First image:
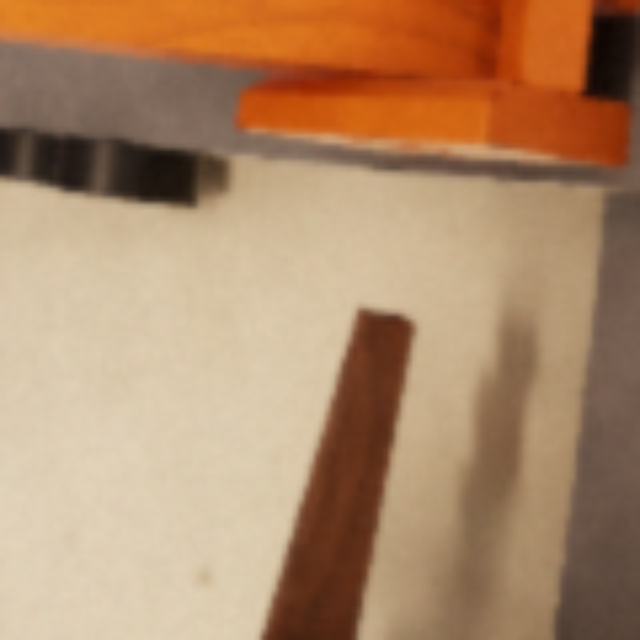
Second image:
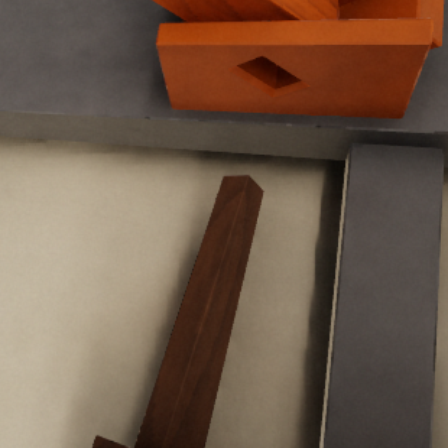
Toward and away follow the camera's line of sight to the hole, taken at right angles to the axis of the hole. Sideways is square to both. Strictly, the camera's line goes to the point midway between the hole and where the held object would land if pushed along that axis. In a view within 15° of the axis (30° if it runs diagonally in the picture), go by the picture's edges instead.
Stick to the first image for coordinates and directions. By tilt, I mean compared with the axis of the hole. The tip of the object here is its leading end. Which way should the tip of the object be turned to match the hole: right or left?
Left
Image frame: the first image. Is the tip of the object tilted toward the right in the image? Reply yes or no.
yes
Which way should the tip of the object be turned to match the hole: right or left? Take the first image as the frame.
Left
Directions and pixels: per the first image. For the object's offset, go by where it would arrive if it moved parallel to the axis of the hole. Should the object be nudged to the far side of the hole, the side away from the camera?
No
